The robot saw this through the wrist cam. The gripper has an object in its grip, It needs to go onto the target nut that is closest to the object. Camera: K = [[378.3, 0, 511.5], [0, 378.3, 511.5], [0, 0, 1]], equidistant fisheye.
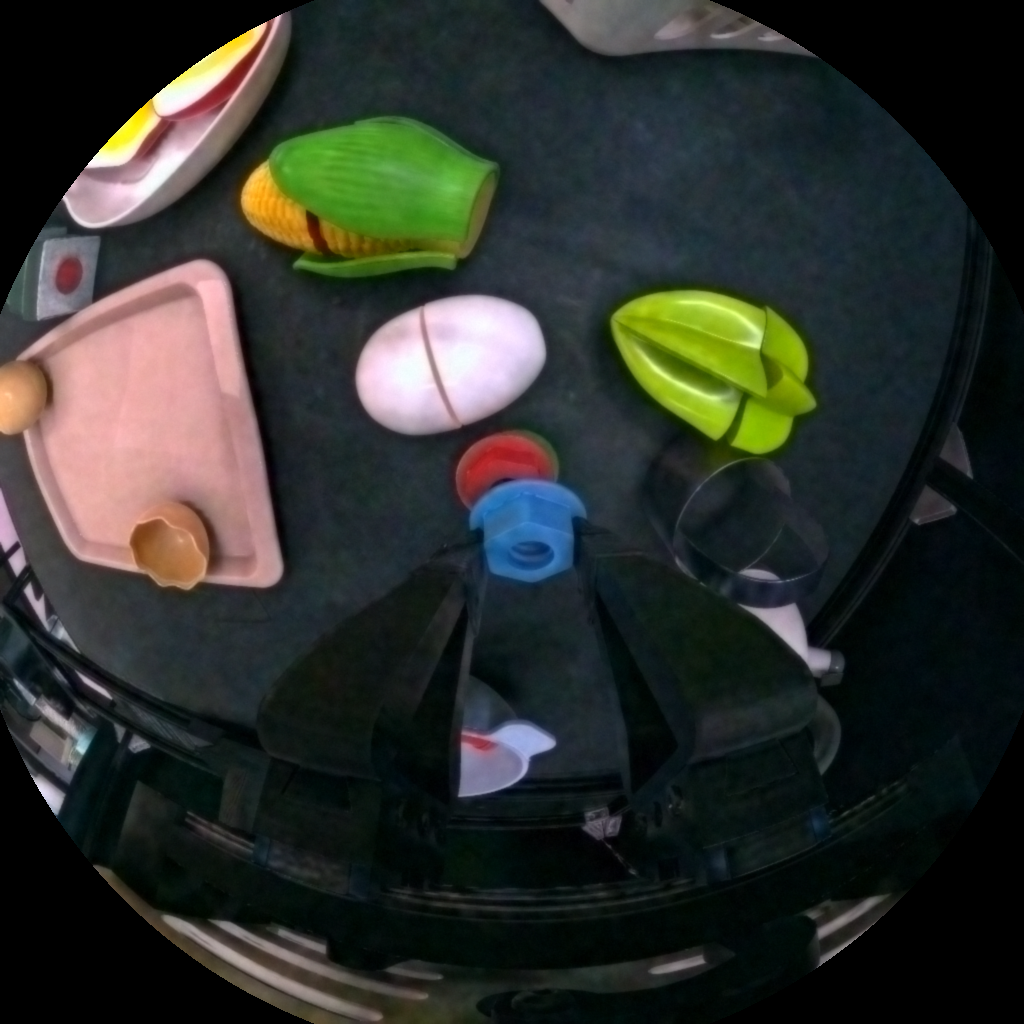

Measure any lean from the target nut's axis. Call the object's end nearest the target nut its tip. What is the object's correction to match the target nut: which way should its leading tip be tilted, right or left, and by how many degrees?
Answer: Left, 5 degrees
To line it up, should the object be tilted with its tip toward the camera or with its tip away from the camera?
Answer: Tilt it 14° with its tip away from the camera.
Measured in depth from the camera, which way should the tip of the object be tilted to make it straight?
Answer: Away from the camera
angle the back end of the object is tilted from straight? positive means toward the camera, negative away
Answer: -14°
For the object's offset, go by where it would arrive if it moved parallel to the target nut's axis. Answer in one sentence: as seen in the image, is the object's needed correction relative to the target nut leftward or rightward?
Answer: Its needed correction is leftward.
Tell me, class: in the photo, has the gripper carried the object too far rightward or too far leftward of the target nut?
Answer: It has carried it too far rightward.
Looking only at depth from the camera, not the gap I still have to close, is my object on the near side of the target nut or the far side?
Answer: It's on the far side.
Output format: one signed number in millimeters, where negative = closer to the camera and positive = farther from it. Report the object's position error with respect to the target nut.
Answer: 2
